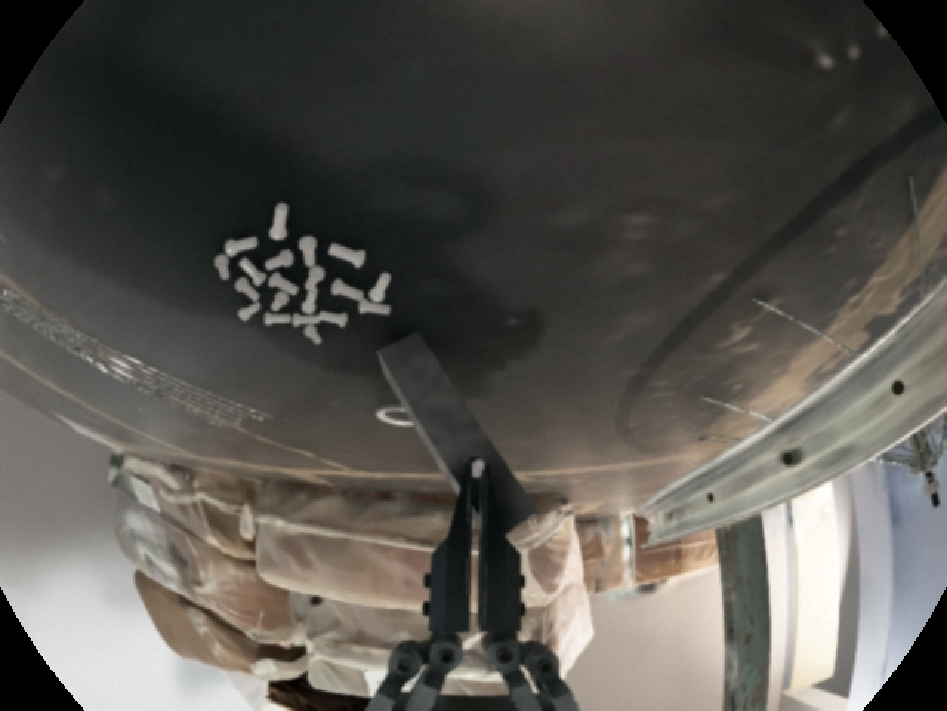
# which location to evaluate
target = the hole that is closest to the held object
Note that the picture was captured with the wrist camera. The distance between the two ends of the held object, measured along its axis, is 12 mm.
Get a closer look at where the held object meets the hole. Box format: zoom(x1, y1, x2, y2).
zoom(410, 390, 560, 540)
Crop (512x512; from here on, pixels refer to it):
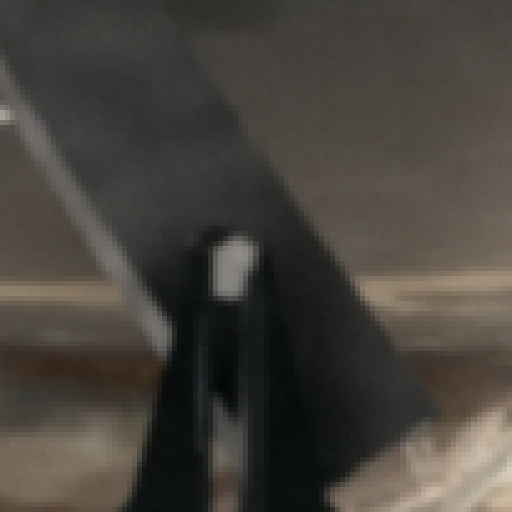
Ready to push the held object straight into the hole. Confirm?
No. Shift the held object 3 mm up in the image. Then guide it straight in.
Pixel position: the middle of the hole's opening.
[218, 257]
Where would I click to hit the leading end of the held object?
[226, 274]
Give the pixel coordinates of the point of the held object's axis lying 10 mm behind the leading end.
[235, 258]
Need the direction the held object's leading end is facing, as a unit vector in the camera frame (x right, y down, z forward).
[-0.09, 0.46, 0.88]
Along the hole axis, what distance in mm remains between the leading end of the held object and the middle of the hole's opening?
Hard to tell when looking along the axis: about 2 to 17 mm. A side view would help.
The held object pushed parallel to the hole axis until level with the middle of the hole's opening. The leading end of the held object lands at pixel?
[222, 280]
